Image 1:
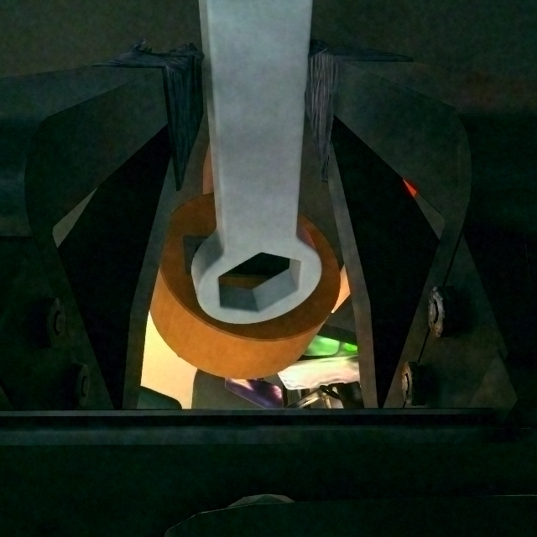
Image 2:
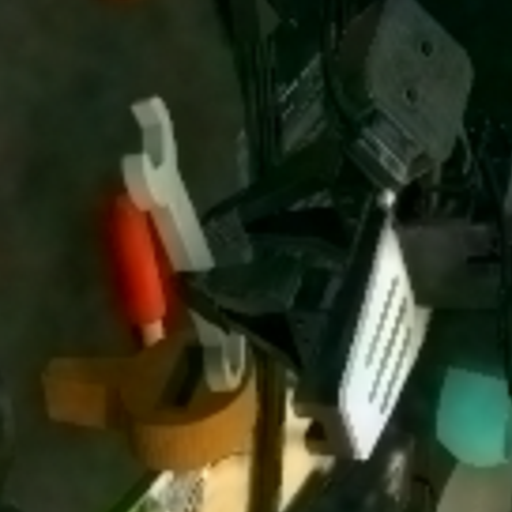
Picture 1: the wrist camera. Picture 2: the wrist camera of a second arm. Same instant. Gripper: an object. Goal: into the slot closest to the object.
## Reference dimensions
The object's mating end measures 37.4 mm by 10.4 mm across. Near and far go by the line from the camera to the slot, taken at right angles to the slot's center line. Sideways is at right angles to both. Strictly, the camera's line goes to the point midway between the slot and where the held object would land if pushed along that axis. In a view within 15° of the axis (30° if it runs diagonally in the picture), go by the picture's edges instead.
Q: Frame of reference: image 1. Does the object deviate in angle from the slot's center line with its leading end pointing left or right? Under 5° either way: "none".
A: right
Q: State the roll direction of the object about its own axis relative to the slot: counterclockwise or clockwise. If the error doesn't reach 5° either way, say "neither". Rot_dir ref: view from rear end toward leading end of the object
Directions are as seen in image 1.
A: counterclockwise
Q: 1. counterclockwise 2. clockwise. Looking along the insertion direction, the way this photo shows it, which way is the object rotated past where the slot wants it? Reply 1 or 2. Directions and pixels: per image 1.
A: 1
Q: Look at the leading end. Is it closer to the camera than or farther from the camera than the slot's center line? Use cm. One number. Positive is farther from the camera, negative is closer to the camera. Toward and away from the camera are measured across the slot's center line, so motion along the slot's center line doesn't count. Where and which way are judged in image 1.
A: -2.60
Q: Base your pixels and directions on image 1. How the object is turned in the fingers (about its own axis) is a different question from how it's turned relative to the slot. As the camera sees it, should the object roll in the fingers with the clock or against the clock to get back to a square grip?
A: with the clock
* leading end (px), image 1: [257, 309]
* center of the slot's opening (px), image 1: [252, 258]
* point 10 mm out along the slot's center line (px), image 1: [259, 240]
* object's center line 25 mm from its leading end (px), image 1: [256, 259]
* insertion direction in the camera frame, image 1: [-0.28, 0.60, 0.75]
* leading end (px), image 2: [233, 371]
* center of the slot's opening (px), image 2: [186, 375]
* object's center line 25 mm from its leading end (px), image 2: [221, 339]
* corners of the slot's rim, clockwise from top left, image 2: [185, 345], [213, 346], [185, 406], [157, 404]
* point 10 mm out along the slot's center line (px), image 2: [184, 358]
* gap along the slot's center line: 0.71 cm
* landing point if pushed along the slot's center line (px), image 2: [234, 383]
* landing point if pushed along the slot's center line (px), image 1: [252, 321]
